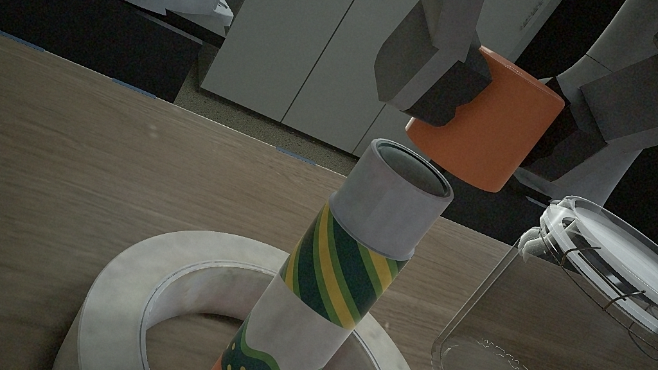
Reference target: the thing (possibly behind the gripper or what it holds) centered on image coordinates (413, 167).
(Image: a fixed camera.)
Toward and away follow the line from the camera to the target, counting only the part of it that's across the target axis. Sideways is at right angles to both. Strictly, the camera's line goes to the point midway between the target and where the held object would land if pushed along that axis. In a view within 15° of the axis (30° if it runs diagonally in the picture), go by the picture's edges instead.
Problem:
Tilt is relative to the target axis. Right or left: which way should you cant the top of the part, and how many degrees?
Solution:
Right, 2 degrees
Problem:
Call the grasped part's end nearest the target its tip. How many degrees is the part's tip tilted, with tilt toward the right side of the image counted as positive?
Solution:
2°
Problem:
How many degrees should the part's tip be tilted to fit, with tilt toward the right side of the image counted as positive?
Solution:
-2°
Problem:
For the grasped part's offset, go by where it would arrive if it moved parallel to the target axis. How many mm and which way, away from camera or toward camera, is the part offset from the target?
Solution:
1.5 mm toward the camera.
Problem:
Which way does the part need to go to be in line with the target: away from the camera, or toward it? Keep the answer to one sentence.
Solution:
It needs to go away from the camera.
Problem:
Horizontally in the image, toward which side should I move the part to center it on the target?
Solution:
The left.
